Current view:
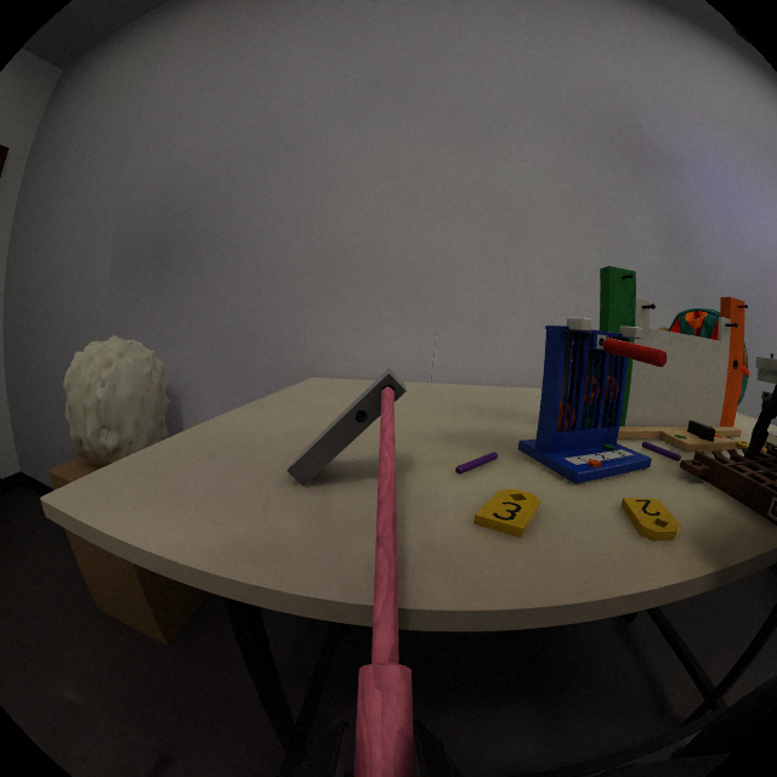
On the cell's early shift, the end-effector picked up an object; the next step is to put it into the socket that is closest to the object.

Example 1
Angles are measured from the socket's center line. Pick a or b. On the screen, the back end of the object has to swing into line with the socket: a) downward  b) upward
b

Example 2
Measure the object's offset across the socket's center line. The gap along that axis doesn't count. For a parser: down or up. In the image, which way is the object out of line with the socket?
up

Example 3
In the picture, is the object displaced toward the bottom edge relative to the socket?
No

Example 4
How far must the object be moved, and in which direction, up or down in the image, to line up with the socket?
2.2 mm down
